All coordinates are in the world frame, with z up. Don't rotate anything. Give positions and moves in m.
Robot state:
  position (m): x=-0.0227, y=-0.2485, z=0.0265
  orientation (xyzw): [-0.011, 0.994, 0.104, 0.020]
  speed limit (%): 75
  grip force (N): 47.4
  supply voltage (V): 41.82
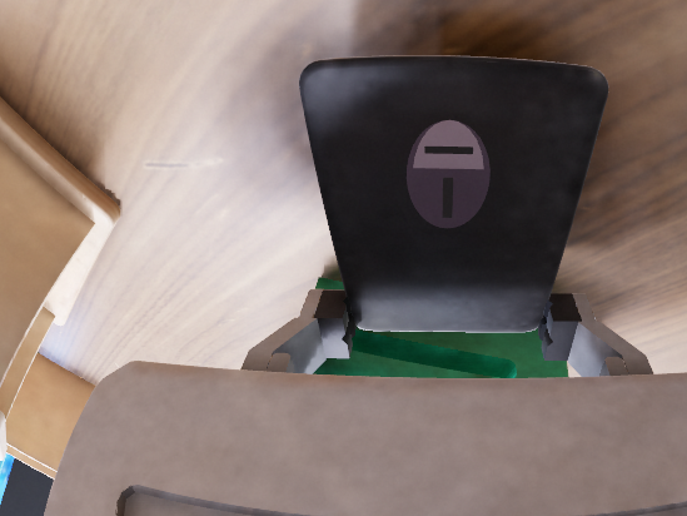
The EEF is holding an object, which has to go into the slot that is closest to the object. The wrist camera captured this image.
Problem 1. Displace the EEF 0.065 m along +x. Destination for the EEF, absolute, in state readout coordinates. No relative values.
x=0.0423, y=-0.2485, z=0.0265

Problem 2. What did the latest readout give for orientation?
[-0.011, 0.994, 0.104, 0.020]
